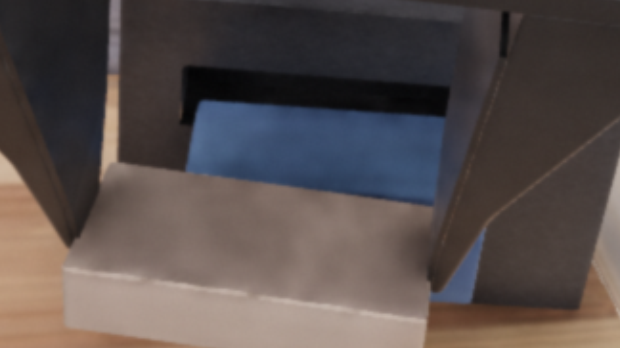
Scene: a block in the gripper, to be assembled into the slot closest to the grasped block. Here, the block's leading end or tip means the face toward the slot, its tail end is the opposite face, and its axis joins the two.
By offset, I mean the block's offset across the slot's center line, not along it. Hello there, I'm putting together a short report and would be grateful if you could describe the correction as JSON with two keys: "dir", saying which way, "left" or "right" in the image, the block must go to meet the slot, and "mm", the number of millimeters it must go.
{"dir": "right", "mm": 9.9}
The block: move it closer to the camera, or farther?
Farther
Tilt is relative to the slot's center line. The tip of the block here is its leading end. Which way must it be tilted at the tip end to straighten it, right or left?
left
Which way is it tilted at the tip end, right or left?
right
